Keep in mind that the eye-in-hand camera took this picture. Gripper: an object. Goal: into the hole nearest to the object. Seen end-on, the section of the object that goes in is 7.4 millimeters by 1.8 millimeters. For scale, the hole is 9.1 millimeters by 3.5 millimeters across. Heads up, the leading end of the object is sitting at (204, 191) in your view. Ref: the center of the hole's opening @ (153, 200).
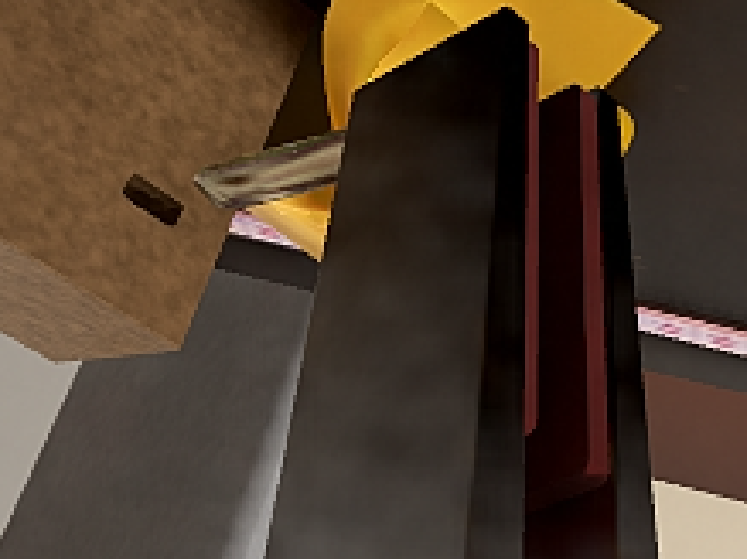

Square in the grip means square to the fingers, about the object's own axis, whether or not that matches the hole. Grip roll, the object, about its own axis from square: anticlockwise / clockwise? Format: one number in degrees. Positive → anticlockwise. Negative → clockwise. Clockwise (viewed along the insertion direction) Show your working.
Across its leading end, its midline runs from (189, 175) to (220, 208)
Square in the fingers, that would run from (187, 180) to (222, 203)
So it's rolled about 12° clockwise
Answer: -12
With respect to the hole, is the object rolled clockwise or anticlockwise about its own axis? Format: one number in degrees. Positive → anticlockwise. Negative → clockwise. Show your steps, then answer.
Across its leading end, its midline runs from (189, 175) to (220, 208)
Matched to the hole, that would run from (187, 179) to (222, 203)
So it's rolled about 12° clockwise
Answer: -12
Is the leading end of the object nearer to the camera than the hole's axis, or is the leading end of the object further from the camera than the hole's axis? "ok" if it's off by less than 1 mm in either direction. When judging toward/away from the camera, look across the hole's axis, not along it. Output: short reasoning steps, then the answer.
Leading end at (204, 191), hole at (153, 200)
Gap along the axis ≈ 9.0 mm
Pushed straight in, it lands at (164, 200)
Its miss has a component of 11.0 px further from the camera
Scale that way ≈ 6.51 px/mm
Offset = 11.0 / 6.51 = 1.7 mm
Answer: Further
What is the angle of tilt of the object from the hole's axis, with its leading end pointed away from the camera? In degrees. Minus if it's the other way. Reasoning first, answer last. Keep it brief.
Leading end at (204, 191)
20 mm back along its center line: (306, 167)
If it were straight, that would be at (303, 170)
The difference has a component of 2.7 px further from the camera
At about 6.54 px/mm, that's 2.7 / 6.54 = 0.4 mm
Its back end leans asin(0.4 / 20) = 1° that way, so its leading end points nearer to the camera
Answer: -1
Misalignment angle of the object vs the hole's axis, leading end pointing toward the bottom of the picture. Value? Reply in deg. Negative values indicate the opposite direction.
1
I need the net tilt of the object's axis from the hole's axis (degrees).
1 degree
